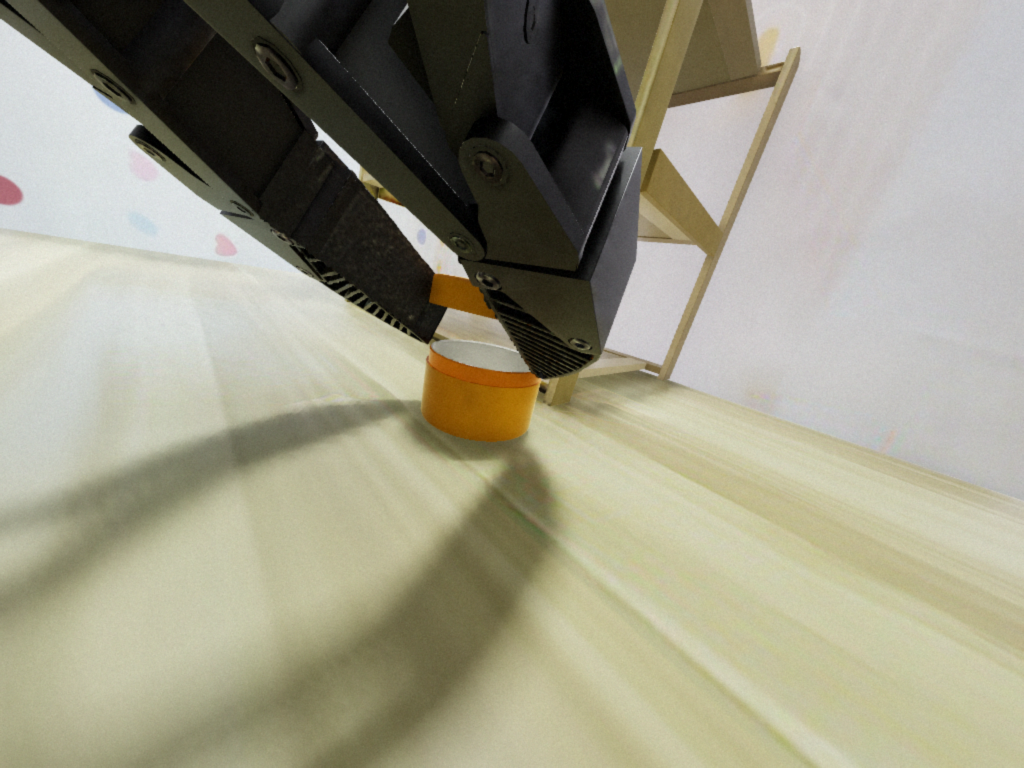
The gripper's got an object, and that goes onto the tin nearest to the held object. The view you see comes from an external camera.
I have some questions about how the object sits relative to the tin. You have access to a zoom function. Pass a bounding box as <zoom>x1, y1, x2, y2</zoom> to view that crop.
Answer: <zoom>380, 200, 630, 450</zoom>
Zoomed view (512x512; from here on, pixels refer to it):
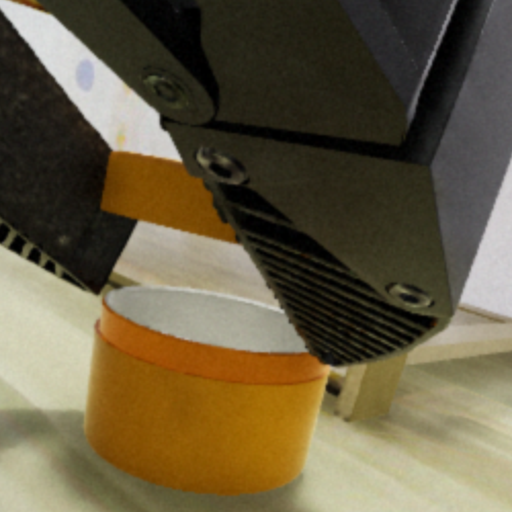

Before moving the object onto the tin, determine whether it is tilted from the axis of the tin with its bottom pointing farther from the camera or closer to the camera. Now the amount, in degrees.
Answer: 5° closer

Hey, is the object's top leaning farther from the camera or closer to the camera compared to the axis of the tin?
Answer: farther

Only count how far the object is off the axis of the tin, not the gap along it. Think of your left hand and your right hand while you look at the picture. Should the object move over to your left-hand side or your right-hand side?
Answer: It should move over to the right-hand side.

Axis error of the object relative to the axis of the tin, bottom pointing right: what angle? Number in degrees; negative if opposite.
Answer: -2

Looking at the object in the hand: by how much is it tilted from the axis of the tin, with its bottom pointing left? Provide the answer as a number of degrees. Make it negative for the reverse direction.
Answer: 2

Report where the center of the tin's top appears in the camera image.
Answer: (220, 315)

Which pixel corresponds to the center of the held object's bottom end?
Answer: (228, 239)

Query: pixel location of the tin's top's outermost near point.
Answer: (215, 346)

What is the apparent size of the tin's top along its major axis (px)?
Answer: 233

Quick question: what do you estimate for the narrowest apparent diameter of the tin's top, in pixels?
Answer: 54

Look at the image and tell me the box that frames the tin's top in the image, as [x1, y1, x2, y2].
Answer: [102, 284, 332, 354]

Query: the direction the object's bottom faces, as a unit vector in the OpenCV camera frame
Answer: [-0.23, 0.95, 0.21]

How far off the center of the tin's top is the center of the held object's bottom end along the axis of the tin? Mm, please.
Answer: 16.5 mm

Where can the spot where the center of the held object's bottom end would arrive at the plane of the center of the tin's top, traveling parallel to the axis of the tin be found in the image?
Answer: (214, 316)

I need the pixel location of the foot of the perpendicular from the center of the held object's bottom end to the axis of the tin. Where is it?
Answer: (234, 239)

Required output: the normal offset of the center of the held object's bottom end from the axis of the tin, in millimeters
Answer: 2.1
